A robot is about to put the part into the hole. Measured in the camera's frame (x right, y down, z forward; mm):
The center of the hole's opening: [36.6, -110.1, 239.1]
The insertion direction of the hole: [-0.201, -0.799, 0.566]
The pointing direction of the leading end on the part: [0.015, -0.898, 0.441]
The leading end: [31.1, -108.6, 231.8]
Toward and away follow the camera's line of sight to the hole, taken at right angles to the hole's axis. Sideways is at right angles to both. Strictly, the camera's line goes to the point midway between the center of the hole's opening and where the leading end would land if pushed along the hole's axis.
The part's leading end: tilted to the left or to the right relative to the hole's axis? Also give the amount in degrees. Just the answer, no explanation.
Right, 15°

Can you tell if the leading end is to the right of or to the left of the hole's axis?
Left

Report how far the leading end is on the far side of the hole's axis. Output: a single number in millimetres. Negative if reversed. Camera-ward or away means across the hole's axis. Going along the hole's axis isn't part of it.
-7.8

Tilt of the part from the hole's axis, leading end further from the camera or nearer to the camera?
Nearer
